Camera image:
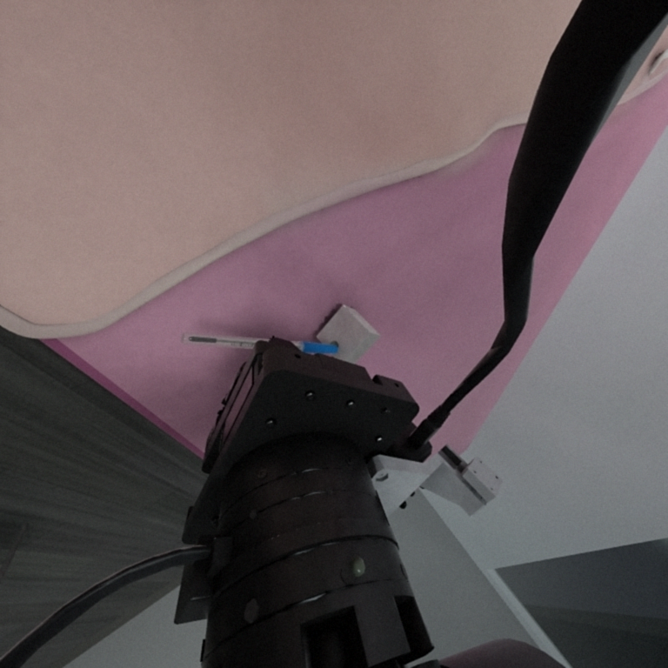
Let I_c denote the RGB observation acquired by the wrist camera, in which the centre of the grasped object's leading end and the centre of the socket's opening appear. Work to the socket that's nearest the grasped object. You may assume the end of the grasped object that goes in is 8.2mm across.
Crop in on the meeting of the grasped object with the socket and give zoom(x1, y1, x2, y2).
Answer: zoom(270, 300, 370, 400)
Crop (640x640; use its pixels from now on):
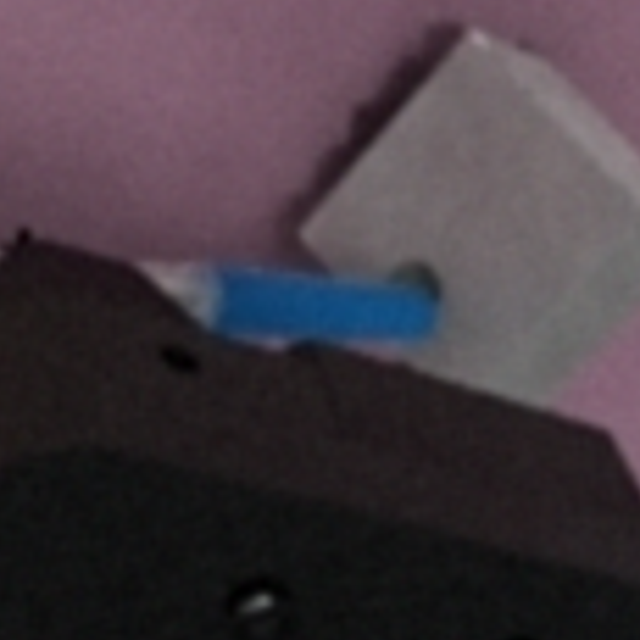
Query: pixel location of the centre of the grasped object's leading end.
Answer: [421, 316]
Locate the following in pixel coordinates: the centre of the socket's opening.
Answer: [412, 291]
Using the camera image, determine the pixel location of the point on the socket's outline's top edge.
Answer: [416, 259]
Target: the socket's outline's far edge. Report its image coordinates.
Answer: [384, 288]
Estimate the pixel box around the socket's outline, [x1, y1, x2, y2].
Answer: [384, 259, 440, 323]
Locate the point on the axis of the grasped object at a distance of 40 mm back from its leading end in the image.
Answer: [206, 300]
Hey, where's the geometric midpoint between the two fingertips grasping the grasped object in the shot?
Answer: [62, 291]
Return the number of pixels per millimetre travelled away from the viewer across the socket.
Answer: 6.0
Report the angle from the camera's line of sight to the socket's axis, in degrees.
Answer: 29°
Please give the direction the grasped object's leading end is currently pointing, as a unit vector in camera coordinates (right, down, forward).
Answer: [0.68, 0.10, 0.72]
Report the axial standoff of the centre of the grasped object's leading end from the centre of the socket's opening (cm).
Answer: 0.24 cm
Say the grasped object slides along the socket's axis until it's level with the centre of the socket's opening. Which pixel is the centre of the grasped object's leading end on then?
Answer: [429, 316]
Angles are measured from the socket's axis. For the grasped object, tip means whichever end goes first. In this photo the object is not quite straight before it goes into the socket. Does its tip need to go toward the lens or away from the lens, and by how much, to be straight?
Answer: Away from the lens, 15°
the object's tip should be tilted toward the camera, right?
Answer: no
